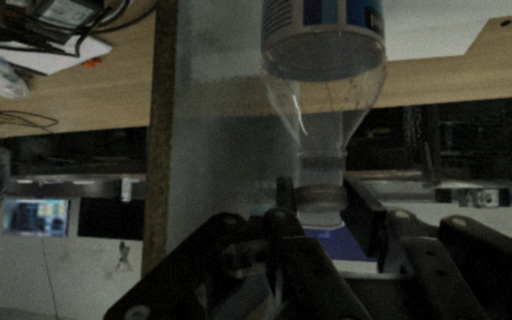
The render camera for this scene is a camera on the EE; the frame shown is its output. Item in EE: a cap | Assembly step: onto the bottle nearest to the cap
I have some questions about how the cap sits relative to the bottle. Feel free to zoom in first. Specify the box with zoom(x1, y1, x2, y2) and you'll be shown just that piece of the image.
zoom(270, 140, 370, 240)
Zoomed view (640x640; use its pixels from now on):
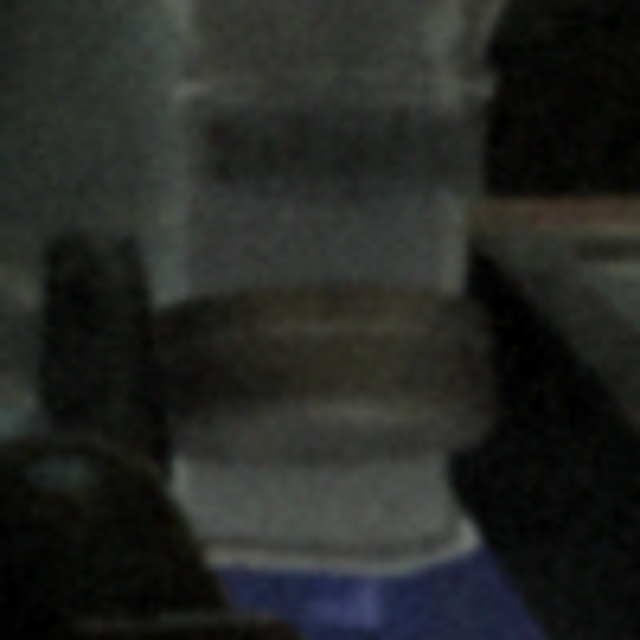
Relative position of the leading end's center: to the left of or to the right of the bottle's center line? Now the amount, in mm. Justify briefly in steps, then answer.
Leading end at (310, 320), bottle at (330, 193)
Gap along the axis ≈ 10.8 mm
Pushed straight on, it lands at (310, 180)
Its miss has a component of 20.8 px to the left
Scale that way ≈ 12.85 px/mm
Offset = 20.8 / 12.85 = 1.6 mm
=> 1.6 mm left
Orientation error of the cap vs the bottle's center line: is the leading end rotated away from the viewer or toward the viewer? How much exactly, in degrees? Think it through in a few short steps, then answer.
If it were straight, the cap would be seen about 88° from end-on
It's seen about 79° from end-on
Its tail end leans 88 - 79 = 9° toward the viewer, so its leading end points away from the viewer
=> 9° away
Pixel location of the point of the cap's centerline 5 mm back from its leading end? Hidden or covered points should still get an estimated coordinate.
(314, 385)
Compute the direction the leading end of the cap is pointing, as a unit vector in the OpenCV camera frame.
[-0.01, -0.96, 0.29]
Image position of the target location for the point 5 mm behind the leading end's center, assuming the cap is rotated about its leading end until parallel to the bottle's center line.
(311, 386)
